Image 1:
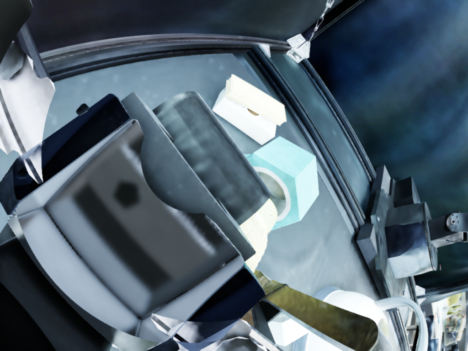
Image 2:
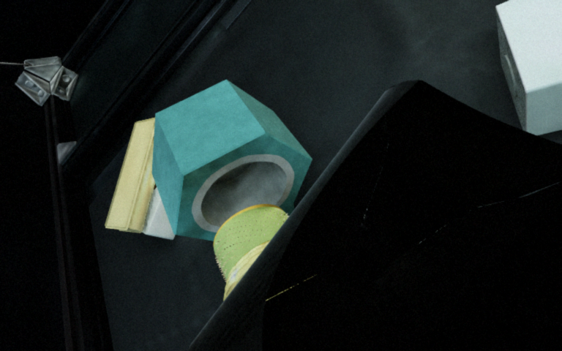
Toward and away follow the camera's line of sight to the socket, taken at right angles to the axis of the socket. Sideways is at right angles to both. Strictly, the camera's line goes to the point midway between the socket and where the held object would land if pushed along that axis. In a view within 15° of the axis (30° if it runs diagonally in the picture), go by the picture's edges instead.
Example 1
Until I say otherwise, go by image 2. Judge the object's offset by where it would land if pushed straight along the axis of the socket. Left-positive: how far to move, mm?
-4.6 mm
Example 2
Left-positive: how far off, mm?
4.6 mm
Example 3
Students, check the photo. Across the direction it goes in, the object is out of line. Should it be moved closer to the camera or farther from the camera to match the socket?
Farther
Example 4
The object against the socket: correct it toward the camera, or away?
away
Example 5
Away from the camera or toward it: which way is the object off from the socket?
toward
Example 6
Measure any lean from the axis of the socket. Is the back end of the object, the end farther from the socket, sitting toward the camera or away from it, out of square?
Toward the camera
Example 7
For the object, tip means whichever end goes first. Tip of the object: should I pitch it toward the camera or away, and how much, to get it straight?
Toward, 5°
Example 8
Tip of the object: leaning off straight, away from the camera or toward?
Away
